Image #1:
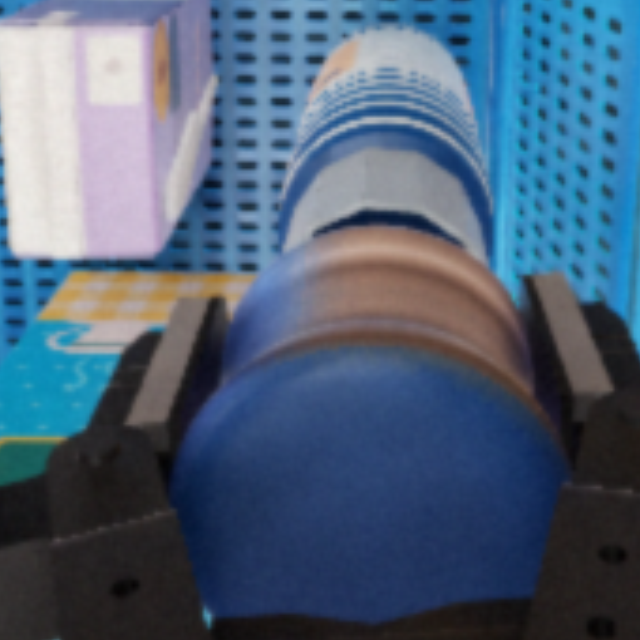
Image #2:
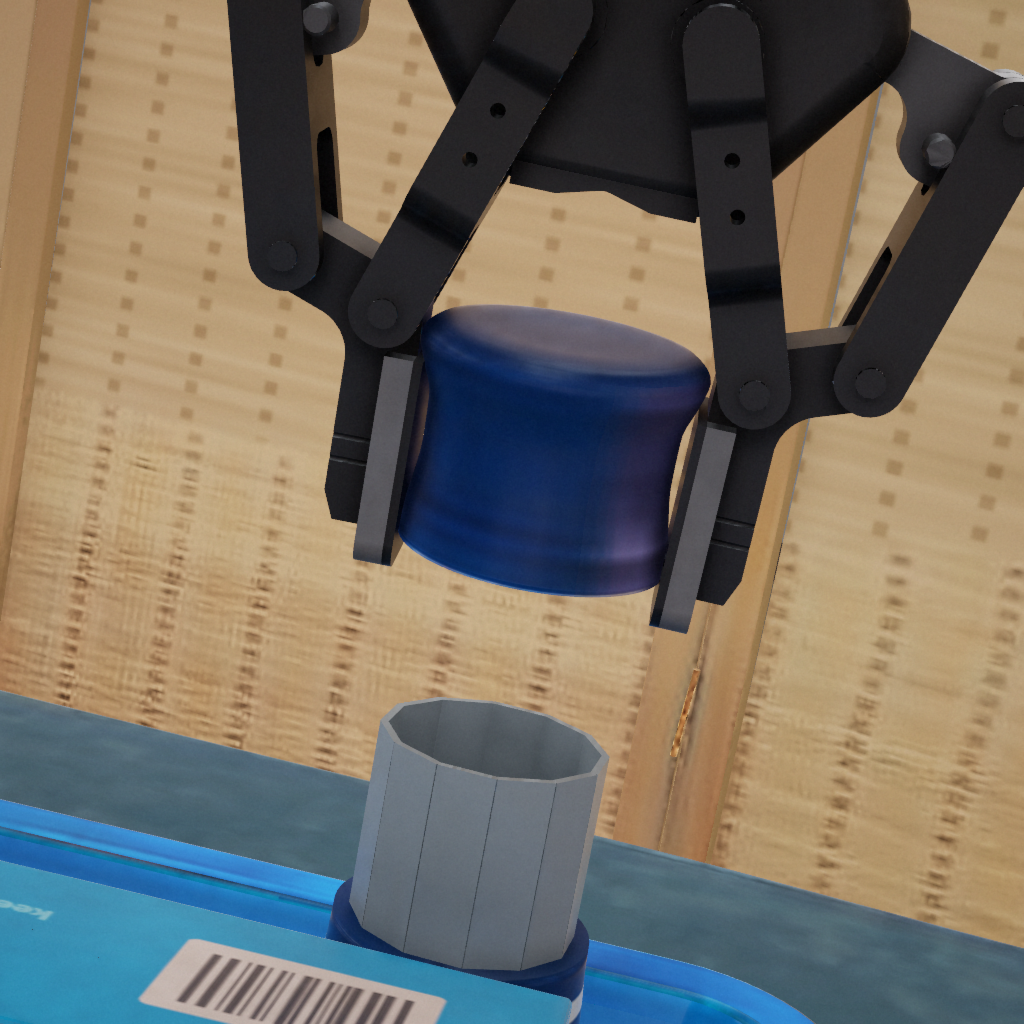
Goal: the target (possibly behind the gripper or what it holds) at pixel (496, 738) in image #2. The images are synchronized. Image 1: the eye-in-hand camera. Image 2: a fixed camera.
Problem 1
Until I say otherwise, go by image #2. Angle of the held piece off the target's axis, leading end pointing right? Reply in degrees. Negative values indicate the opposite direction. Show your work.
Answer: Leading end at [531, 548]
30 mm back along its center line: [561, 383]
If it were straight, that would be at [562, 381]
The difference has a component of 0.9 px left
At about 5.86 px/mm, that's 0.9 / 5.86 = 0.2 mm
Its rear end leans asin(0.2 / 30) = 0° that way
So: 0
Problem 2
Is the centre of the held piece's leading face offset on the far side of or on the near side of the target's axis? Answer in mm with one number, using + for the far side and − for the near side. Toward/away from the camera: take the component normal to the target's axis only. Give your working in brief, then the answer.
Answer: Image #2: leading end at [531, 548], target at [496, 738]
Image #1: leading end at [377, 367], target at [383, 304]
Let g be the gap along the axis, d the offset away from image #2's camera, and s the offset to the right in image #2
s ≈ 0.0 mm
In image #2 it looks 33.4 mm out along the axis: 0.94 g + 0.33 d = 33.4
In image #1 it looks 9.5 mm out along the axis: 0.41 g - 0.91 d - 0.12 s = 9.5
Solving: g = 33.8 mm, d = 4.8 mm
So: 4.8
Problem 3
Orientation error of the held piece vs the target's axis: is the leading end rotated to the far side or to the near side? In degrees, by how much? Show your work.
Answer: If it were straight, the held piece would be seen about 76° from end-on
It's seen about 73° from end-on
Its rear end leans 76 - 73 = 3° to the near side, so its leading end points to the far side
So: 3 deg to the far side
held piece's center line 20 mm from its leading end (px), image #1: [374, 444]
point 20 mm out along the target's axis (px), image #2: [516, 630]
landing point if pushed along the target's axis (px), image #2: [497, 729]
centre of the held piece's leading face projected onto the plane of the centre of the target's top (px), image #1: [380, 280]
